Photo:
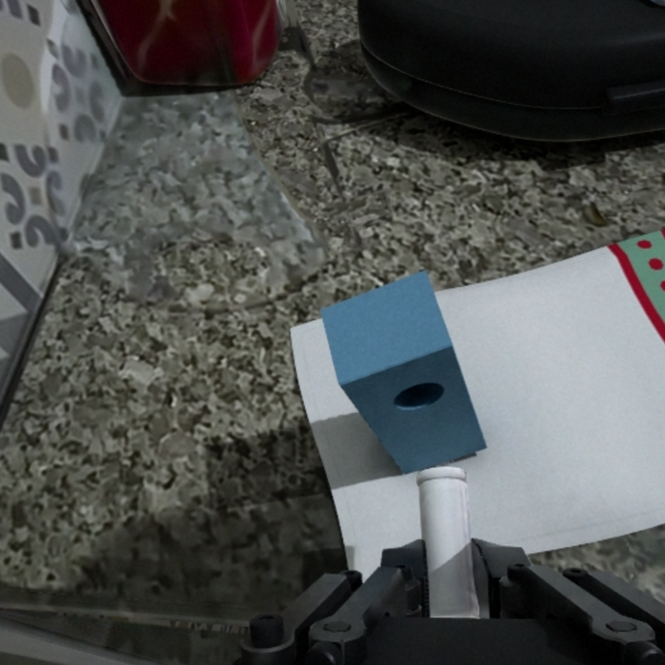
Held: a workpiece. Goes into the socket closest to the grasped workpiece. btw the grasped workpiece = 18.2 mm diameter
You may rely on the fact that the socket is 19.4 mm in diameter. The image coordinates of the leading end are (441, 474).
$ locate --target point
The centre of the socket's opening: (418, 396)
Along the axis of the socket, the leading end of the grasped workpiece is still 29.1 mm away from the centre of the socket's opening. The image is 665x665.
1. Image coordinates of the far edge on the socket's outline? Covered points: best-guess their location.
(422, 407)

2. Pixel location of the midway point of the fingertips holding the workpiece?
(446, 546)

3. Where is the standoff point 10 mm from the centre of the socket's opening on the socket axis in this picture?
(426, 420)

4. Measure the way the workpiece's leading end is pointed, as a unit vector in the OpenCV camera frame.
[-0.01, -0.91, 0.42]

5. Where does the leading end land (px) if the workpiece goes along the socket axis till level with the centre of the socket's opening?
(419, 404)

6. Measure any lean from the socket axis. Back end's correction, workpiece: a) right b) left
a

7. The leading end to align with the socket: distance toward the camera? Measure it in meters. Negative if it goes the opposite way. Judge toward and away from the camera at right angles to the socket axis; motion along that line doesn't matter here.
0.006

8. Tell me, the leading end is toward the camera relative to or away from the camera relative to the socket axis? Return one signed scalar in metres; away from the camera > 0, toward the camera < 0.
0.006

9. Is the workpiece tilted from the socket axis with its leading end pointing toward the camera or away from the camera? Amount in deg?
toward, 3°
